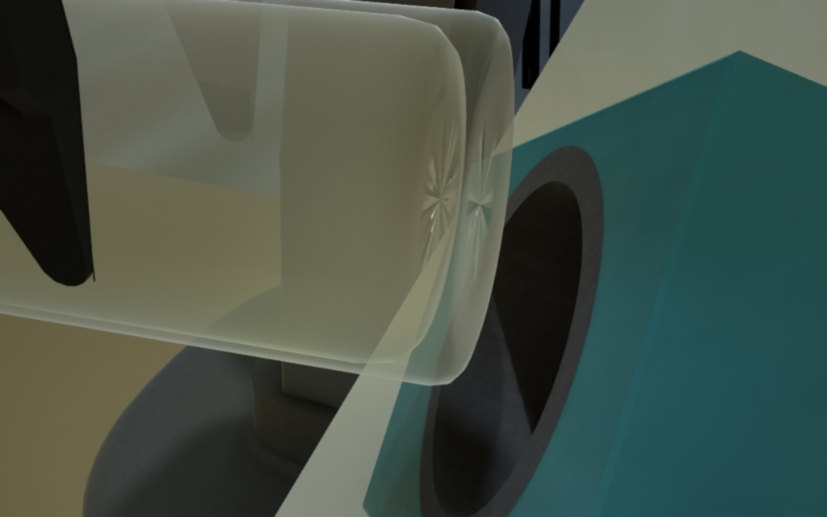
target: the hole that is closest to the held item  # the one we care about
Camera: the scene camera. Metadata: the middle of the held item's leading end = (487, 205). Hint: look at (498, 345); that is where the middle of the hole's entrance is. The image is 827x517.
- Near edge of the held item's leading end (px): (457, 197)
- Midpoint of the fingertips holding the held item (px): (172, 209)
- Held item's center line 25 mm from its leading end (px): (344, 187)
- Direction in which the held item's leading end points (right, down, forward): [0.97, 0.14, -0.21]
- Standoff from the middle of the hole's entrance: 13.4 mm
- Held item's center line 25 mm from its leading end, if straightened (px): (346, 154)
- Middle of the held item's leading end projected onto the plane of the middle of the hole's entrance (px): (559, 231)
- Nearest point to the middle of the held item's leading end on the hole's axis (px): (430, 322)

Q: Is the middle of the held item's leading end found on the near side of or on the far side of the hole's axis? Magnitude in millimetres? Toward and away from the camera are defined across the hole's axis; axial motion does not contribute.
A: 10.9 mm to the near side

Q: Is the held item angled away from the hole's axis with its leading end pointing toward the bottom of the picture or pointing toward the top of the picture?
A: Up

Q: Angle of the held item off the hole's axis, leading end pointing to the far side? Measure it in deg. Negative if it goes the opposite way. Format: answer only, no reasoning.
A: -23.4

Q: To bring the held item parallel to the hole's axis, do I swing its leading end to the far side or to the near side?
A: Far side
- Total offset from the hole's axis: 24.9 mm
